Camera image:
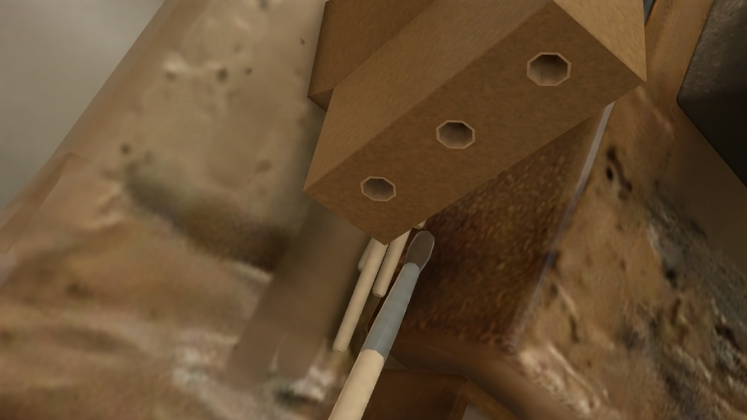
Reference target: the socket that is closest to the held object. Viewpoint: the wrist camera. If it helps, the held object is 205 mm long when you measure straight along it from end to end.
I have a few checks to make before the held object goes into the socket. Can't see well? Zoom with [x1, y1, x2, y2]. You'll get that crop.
[330, 70, 570, 310]
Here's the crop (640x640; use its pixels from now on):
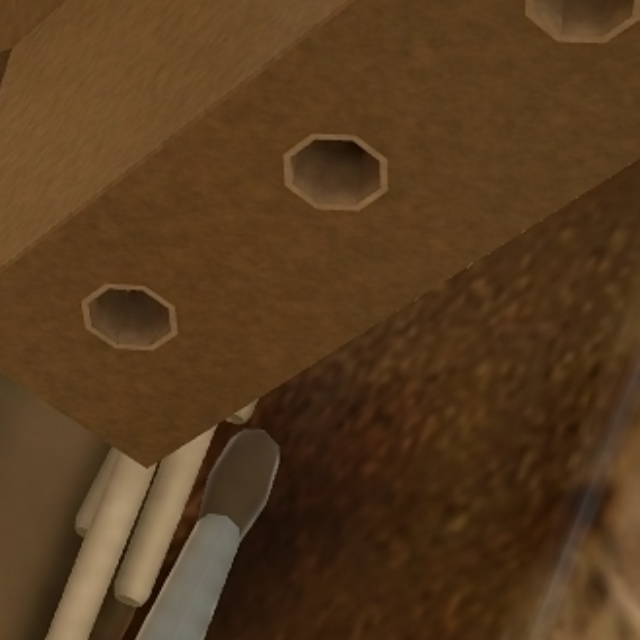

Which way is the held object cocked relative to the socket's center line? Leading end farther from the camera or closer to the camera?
farther

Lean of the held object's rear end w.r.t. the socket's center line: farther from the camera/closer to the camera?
closer

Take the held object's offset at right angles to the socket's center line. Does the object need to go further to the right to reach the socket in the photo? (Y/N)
Y

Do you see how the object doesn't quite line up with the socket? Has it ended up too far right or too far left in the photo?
It's ended up too far left.

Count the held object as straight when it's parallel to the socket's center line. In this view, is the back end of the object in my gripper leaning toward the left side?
Yes

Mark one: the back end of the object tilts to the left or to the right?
left

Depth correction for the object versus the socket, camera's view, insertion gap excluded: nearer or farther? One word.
nearer

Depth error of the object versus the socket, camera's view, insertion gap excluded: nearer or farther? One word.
farther

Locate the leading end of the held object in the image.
(264, 429)

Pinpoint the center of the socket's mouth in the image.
(335, 172)

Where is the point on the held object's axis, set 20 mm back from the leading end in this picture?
(213, 543)

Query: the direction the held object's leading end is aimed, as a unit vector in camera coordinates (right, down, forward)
[0.29, -0.53, 0.79]

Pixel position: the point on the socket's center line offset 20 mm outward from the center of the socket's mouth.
(314, 301)

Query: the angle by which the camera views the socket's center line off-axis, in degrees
44

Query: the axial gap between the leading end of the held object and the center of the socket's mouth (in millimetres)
36.4

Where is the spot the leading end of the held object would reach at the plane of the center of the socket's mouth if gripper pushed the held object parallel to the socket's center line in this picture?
(306, 185)

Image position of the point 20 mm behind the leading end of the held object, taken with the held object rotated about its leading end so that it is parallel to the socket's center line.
(237, 585)
